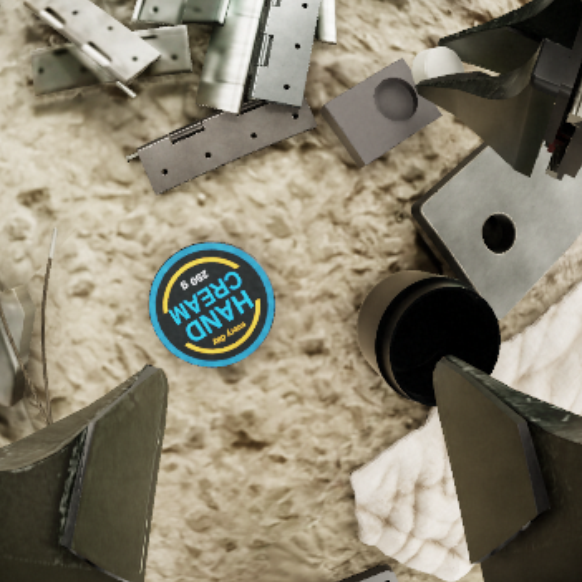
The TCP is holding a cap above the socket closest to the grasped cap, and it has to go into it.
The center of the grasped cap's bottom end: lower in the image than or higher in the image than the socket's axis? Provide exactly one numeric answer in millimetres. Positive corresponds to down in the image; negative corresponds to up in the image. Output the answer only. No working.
-5.9
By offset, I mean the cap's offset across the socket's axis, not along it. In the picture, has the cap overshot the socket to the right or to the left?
It has overshot to the right.
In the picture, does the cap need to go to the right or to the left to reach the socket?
It needs to go to the left.
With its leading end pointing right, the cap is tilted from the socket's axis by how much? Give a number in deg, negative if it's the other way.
-14
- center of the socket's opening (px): [396, 99]
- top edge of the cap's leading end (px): [431, 50]
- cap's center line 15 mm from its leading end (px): [445, 70]
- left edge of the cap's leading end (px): [411, 69]
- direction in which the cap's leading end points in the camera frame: [-0.33, -0.30, 0.90]
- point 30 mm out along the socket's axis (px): [410, 88]
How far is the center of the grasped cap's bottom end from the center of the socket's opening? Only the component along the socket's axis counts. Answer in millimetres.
Hard to tell from this far: about 28 to 64 mm. A closer look would help.
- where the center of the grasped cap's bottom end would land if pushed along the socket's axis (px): [405, 92]
